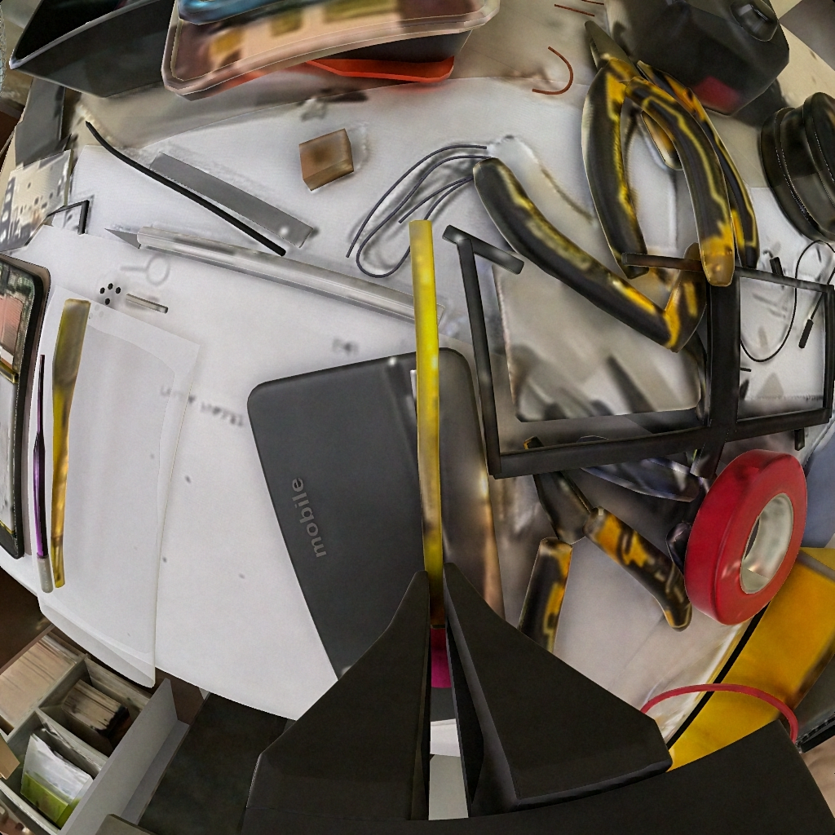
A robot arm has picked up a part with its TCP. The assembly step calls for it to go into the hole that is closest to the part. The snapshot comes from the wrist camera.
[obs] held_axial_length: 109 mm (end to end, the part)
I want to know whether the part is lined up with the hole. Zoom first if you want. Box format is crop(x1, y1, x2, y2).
crop(390, 510, 520, 640)
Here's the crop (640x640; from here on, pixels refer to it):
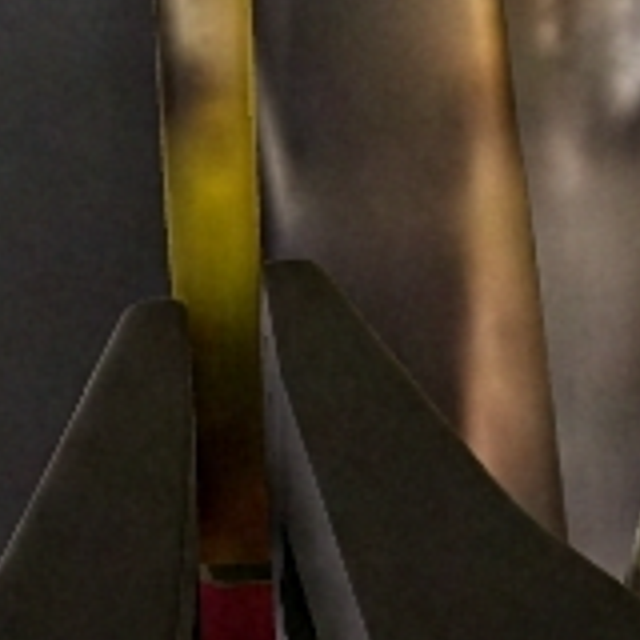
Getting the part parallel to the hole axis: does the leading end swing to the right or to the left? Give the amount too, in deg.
Right, 1°
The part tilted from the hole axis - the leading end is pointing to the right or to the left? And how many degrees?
Left, 1°
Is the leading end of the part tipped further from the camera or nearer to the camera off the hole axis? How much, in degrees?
Further, 6°
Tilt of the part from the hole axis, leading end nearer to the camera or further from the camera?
Further
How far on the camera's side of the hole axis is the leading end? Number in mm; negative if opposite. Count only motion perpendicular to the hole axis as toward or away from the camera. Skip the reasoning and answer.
-0.5
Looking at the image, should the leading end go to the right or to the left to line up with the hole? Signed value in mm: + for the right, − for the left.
1.6
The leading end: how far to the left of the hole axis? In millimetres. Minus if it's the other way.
1.6
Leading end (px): (233, 554)
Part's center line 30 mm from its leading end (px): (219, 158)
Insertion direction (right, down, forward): [0.07, 0.98, 0.17]
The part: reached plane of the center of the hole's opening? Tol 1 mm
Yes
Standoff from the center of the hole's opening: 0.3 mm
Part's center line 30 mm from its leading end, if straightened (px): (208, 131)
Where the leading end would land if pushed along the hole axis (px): (233, 559)
